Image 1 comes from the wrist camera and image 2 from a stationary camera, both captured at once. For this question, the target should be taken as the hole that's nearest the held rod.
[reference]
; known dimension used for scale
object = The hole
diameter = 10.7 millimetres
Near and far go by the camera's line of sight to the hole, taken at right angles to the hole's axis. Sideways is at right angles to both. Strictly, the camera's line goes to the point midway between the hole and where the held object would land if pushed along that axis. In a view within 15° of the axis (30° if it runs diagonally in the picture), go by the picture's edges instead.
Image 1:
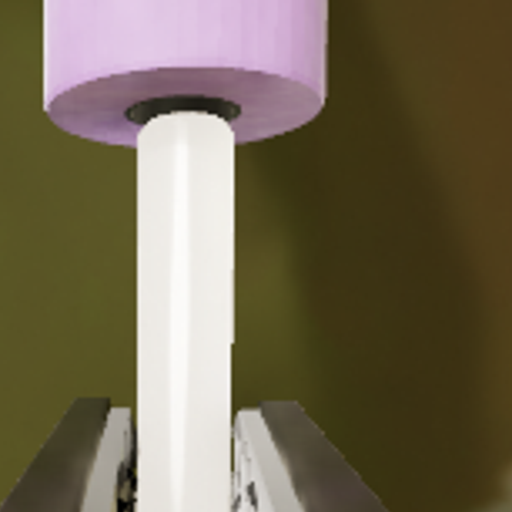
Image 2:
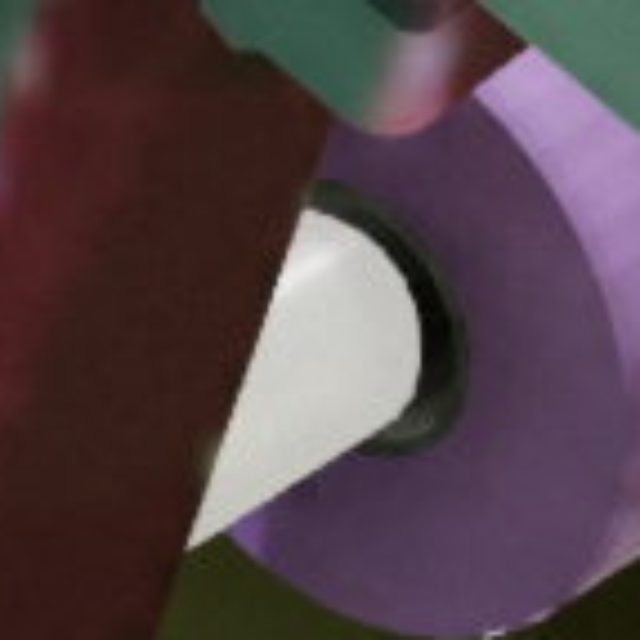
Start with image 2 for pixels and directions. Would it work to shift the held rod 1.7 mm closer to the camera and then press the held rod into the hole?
No. That move goes the wrong way. Shift the held rod 1.7 mm farther from the camera. Then guide it straight in.
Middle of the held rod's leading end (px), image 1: [185, 124]
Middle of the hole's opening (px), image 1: [182, 113]
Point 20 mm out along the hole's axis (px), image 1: [181, 311]
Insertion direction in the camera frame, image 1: [0.00, -1.00, -0.07]
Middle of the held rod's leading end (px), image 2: [343, 307]
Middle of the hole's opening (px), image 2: [350, 317]
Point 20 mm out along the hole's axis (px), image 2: [26, 522]
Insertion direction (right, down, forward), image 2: [0.62, -0.41, 0.67]
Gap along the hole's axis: 1.5 mm
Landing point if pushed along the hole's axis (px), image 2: [367, 292]
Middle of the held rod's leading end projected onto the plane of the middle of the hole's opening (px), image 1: [185, 108]
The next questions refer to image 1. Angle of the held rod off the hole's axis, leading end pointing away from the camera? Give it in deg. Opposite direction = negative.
0
